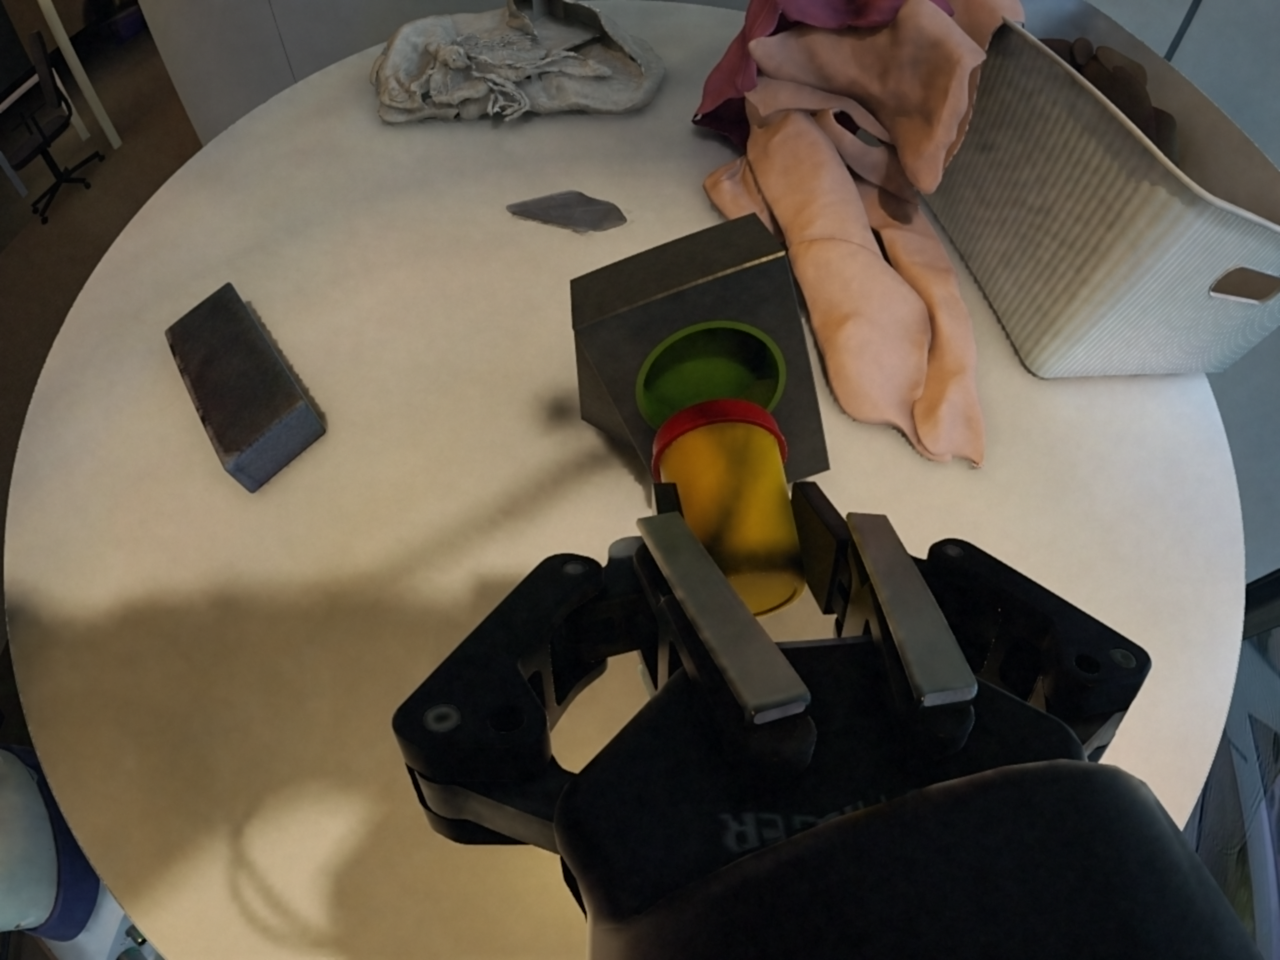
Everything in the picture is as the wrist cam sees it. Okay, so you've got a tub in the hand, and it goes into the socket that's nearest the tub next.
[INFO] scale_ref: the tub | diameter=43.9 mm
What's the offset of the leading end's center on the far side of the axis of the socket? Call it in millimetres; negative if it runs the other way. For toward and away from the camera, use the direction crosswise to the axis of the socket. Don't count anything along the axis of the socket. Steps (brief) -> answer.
Leading end at (716, 441), socket at (712, 387)
Gap along the axis ≈ 8.4 mm
Pushed straight in, it lands at (710, 425)
Its miss has a component of 35.7 px farther from the camera
Scale that way ≈ 2.27 px/mm
Offset = 35.7 / 2.27 = 15.7 mm
Answer: 15.7
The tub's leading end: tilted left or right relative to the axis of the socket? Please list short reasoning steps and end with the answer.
Leading end at (716, 441)
50 mm back along its center line: (740, 576)
If it were straight, that would be at (752, 563)
The difference has a component of 15.0 px left
At about 3.56 px/mm, that's 15.0 / 3.56 = 4.2 mm
Its tail end leans asin(4.2 / 50) = 5° that way, so its leading end points right
Answer: Right
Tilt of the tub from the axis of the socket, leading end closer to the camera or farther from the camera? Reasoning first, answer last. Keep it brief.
Leading end at (716, 441)
50 mm back along its center line: (740, 576)
If it were straight, that would be at (752, 563)
The difference has a component of 10.6 px farther from the camera
At about 1.93 px/mm, that's 10.6 / 1.93 = 5.5 mm
Its tail end leans asin(5.5 / 50) = 6° that way, so its leading end points closer to the camera
Answer: Closer
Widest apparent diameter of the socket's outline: 139 px
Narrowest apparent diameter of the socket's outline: 108 px
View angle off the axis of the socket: 39 deg
